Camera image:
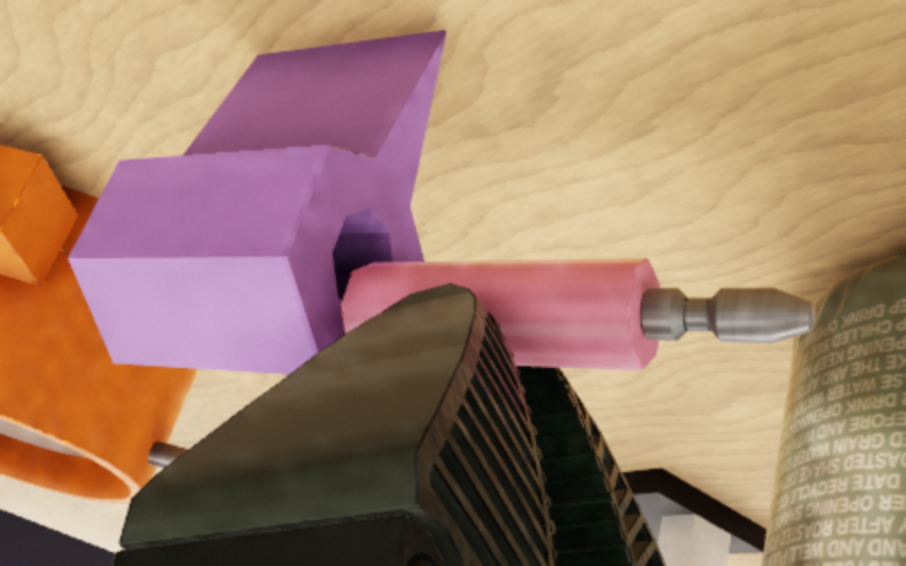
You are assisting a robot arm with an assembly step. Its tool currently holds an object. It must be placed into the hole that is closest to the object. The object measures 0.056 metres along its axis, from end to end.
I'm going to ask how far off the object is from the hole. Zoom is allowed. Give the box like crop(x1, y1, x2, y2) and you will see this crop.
crop(220, 76, 710, 566)
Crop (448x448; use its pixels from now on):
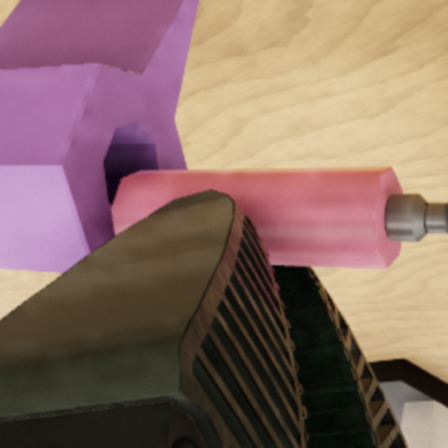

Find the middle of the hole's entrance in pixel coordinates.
[132, 171]

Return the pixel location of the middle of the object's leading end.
[135, 214]

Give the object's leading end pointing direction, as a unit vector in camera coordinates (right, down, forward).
[-0.88, 0.00, 0.48]

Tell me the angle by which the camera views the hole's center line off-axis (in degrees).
56

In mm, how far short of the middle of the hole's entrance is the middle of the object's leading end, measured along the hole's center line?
1.7 mm

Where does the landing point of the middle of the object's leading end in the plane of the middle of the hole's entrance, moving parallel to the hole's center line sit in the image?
[125, 214]

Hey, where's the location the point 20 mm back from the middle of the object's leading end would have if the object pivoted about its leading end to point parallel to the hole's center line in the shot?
[260, 217]

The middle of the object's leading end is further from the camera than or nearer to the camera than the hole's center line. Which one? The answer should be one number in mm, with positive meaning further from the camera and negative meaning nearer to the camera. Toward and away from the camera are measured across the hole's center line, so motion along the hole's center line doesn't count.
-1.8

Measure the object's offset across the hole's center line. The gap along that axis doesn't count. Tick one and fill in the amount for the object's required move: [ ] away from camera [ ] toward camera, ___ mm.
Away from camera, 1.8 mm

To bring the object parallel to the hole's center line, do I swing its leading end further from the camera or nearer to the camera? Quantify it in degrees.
0°

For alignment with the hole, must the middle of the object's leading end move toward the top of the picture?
yes

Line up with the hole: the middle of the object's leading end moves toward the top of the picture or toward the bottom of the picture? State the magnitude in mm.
6.3 mm up
